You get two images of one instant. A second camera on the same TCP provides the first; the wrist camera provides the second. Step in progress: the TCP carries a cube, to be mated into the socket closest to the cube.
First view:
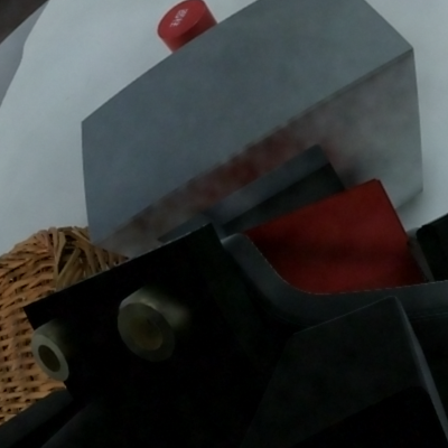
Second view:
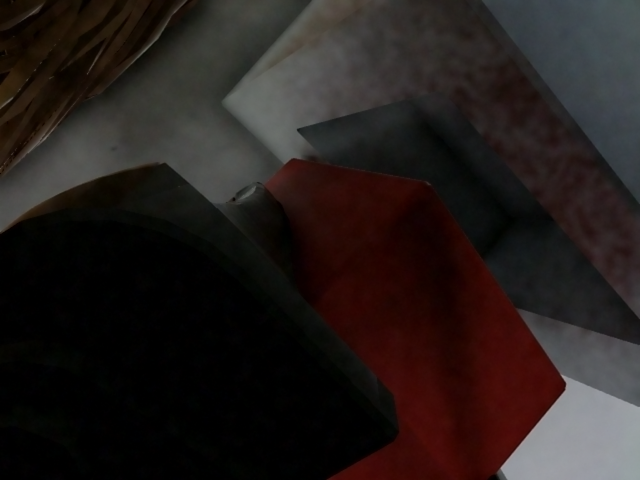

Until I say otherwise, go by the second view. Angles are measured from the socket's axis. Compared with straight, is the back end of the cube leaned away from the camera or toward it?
Toward the camera
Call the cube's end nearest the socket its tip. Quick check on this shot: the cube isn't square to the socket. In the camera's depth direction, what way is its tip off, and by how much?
Away from the camera, 2.0°
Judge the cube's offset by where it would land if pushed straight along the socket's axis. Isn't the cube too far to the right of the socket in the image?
No
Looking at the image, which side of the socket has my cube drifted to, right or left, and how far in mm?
Left, 1.0 mm
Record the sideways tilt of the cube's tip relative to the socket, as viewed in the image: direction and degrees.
Right, 5.2°
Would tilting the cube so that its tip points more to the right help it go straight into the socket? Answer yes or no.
no
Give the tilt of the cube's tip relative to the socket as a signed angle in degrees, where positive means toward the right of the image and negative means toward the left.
+5.2°
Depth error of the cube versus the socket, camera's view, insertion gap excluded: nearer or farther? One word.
farther
